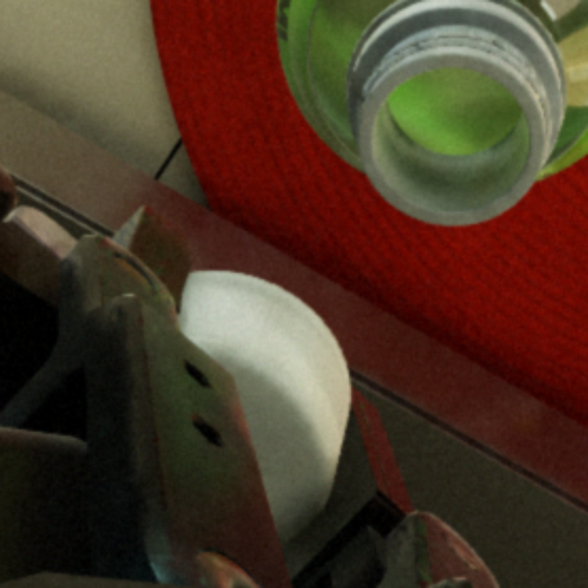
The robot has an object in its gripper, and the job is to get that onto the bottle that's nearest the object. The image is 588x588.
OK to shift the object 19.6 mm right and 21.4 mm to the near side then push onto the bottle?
Yes. It's already straight, so go ahead.
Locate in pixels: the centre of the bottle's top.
[450, 142]
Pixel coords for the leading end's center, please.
[226, 378]
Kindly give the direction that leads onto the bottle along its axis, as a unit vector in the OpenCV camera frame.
[0.18, -0.43, 0.88]
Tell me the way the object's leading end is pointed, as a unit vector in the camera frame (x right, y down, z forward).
[0.17, -0.42, 0.89]
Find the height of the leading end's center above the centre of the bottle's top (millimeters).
37.2 mm
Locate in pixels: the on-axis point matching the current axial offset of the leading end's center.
[433, 267]
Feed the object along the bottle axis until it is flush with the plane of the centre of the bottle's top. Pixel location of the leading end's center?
[277, 242]
